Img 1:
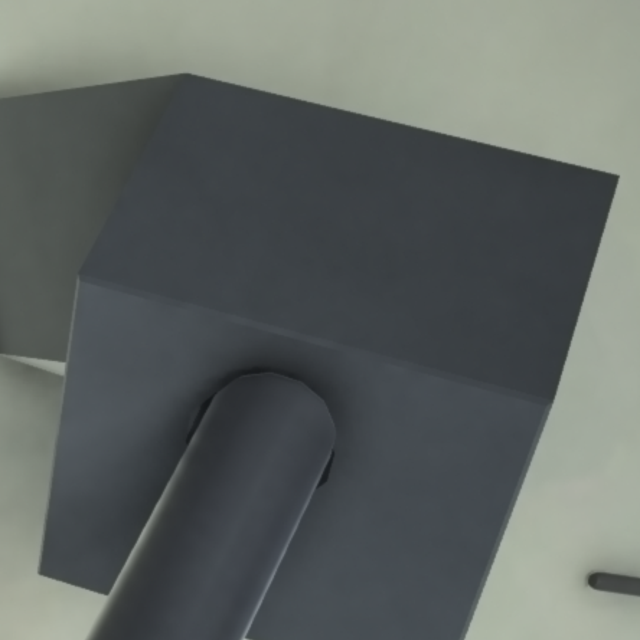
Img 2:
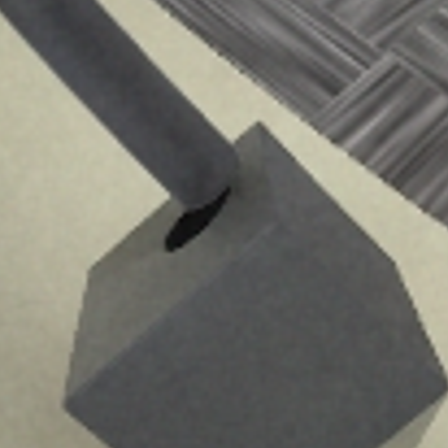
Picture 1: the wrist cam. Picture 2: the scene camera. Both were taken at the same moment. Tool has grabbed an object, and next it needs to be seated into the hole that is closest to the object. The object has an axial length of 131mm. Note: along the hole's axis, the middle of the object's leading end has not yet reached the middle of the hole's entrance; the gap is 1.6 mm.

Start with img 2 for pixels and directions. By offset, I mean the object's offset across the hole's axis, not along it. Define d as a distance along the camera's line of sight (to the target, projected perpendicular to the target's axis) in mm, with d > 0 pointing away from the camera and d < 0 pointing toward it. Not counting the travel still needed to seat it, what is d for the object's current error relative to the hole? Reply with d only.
-2.6
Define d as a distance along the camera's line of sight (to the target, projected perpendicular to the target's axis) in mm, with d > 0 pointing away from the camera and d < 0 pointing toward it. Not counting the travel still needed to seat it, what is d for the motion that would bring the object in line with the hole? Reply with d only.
2.6
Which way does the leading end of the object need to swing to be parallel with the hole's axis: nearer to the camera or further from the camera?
further
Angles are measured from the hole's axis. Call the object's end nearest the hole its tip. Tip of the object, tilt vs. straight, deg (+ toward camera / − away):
4°
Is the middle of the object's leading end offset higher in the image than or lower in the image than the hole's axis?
higher
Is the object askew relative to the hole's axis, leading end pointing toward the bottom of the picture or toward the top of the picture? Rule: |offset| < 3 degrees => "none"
none
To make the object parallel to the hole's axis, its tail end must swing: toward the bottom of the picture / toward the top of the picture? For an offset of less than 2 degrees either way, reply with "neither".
neither
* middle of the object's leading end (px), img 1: (278,414)
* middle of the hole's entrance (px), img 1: (258,447)
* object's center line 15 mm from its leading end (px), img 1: (220,528)
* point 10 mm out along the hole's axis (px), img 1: (228,520)
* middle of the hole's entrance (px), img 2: (196,217)
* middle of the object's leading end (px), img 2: (218,186)
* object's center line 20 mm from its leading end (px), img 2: (117,82)
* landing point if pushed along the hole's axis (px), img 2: (226,194)
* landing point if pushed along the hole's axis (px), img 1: (283,402)
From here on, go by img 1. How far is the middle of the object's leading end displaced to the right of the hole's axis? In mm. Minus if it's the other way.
0.5
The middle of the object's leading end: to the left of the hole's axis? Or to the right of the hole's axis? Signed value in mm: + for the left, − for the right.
-0.5
